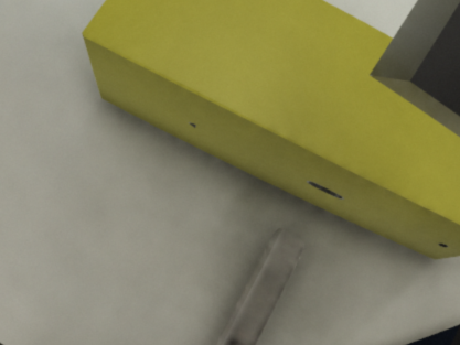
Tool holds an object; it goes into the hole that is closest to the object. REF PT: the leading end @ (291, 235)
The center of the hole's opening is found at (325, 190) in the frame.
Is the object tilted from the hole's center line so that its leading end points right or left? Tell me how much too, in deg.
4.3 deg right
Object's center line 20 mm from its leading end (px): (264, 288)
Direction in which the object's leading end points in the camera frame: [0.41, -0.78, 0.48]
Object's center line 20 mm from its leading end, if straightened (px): (269, 290)
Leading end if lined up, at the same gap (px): (305, 239)
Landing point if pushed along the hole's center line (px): (311, 187)
